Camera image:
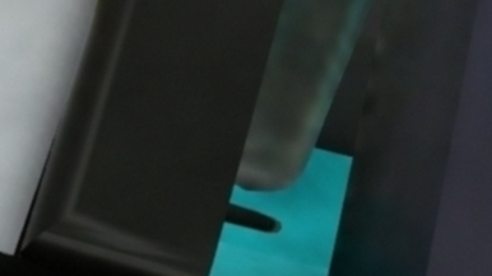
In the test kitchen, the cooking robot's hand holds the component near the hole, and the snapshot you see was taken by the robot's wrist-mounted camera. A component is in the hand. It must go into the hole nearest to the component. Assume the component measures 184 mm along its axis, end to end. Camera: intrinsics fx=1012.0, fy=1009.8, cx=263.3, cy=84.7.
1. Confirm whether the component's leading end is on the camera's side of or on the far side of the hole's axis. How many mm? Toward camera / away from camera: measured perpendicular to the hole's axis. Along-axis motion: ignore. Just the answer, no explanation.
Camera's side, 2.3 mm
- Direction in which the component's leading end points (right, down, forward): [-0.12, 0.38, 0.92]
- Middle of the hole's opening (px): (224, 211)
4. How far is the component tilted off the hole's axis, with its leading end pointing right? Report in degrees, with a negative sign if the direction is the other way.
-1
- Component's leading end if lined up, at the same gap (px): (235, 165)
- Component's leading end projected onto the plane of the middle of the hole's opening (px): (224, 226)
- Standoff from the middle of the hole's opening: 18.3 mm
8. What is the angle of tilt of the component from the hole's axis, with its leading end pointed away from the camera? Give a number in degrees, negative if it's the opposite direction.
5
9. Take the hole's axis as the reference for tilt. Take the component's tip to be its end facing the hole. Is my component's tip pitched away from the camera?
Yes.
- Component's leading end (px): (235, 182)
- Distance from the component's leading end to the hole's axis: 2.4 mm
